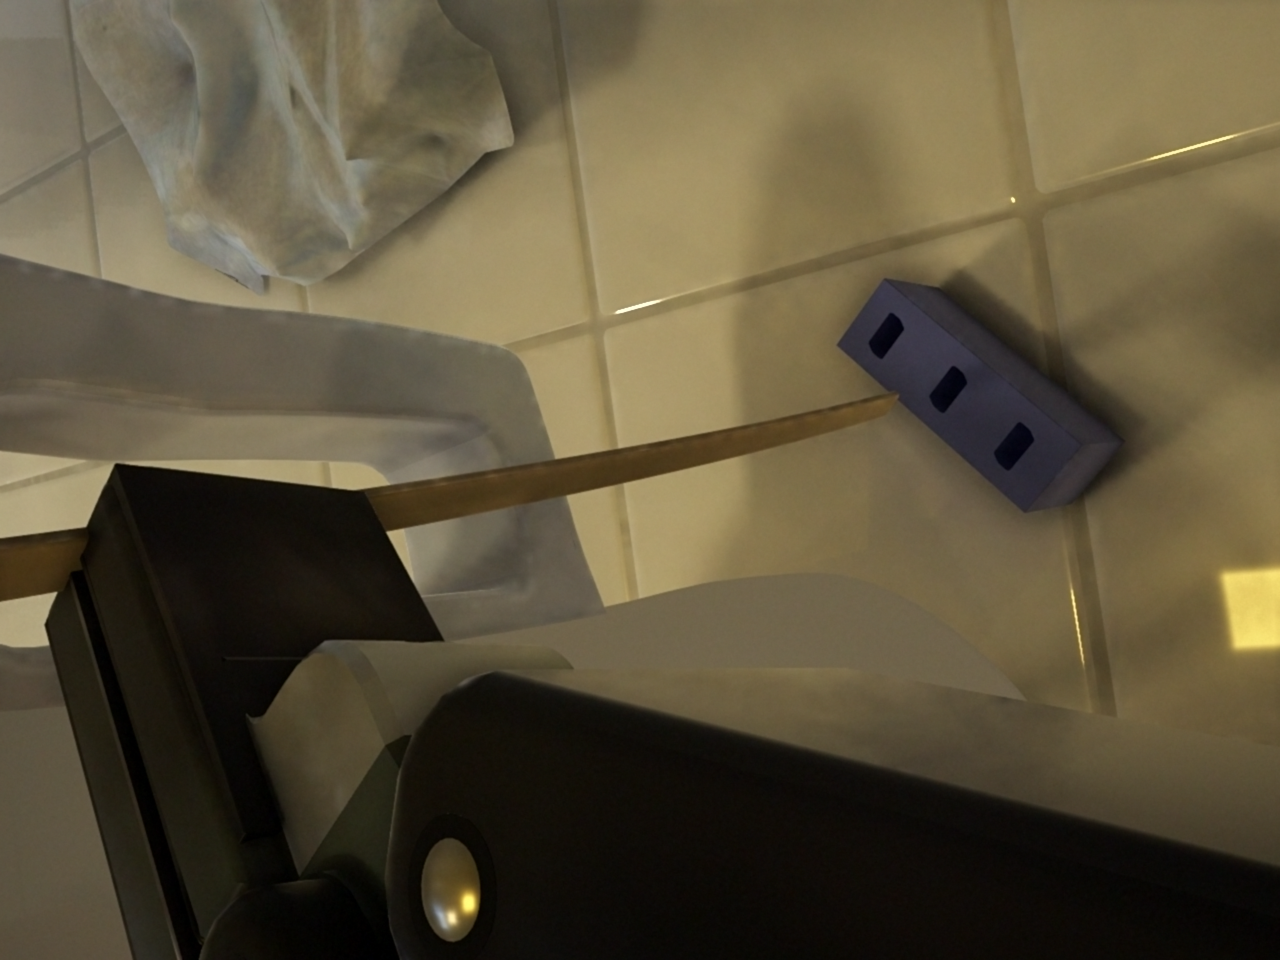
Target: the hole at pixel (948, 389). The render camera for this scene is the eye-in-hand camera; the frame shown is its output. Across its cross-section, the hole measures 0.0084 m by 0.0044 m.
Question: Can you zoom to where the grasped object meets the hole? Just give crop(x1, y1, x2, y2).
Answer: crop(770, 250, 1030, 510)
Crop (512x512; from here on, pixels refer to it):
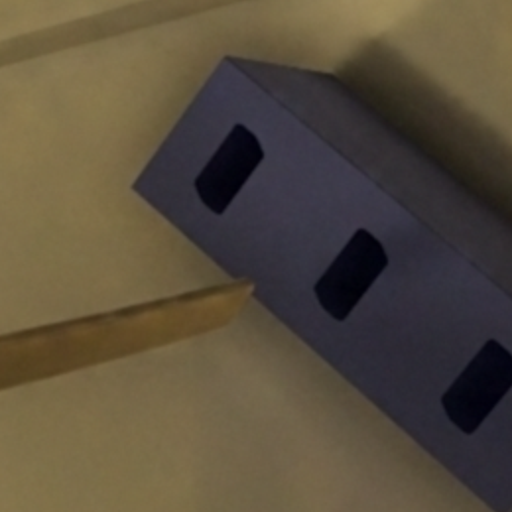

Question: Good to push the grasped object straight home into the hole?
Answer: No. Swing the grasped object's back end 4 deg up in the image and 5 deg farther from the camera, pivoting on its leading end. Move the grasped object 2.7 mm up in the image and 5.7 mm closer to the camera. Then slide it straight in.
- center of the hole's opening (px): (350, 274)
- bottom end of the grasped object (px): (236, 302)
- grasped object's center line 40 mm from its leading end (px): (50, 336)
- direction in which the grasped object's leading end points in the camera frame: [0.53, -0.12, 0.84]
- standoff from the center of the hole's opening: 12.2 mm
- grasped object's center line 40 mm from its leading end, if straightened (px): (10, 303)
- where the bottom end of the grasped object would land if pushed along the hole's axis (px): (293, 302)
